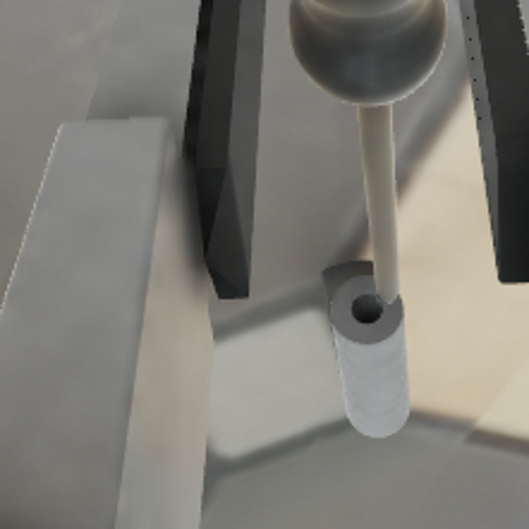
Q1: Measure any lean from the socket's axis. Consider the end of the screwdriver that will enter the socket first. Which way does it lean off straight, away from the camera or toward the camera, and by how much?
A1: Away from the camera, 9°

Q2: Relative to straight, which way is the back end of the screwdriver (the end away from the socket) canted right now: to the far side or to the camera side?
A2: Camera side

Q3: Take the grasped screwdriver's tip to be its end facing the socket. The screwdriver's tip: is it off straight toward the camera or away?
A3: Away, by 9°.

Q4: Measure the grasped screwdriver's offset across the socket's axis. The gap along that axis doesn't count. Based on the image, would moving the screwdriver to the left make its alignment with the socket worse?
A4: No

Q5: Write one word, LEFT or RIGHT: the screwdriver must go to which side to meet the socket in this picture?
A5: LEFT
